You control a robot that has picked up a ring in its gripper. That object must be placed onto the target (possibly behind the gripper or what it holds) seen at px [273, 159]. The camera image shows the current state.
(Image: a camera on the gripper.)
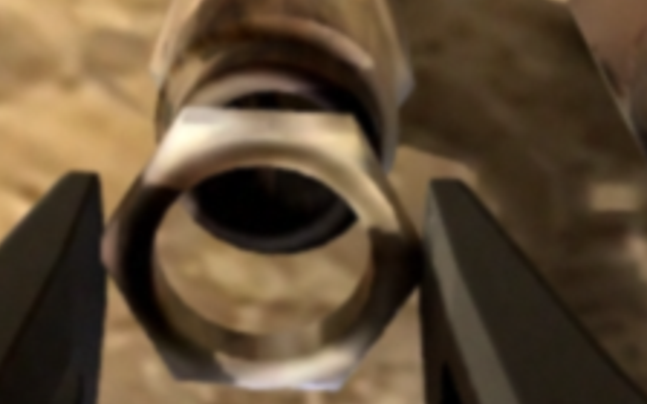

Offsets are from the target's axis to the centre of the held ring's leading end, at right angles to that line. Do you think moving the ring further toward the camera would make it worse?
No
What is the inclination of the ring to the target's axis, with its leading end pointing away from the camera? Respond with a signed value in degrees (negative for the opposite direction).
0.5
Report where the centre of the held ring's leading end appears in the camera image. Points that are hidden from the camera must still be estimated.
[262, 240]
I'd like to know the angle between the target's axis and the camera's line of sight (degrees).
28.0
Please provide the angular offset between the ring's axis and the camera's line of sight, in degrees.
31.1
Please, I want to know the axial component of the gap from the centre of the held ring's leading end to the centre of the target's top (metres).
0.012
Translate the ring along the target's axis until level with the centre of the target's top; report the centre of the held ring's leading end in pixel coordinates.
[268, 176]
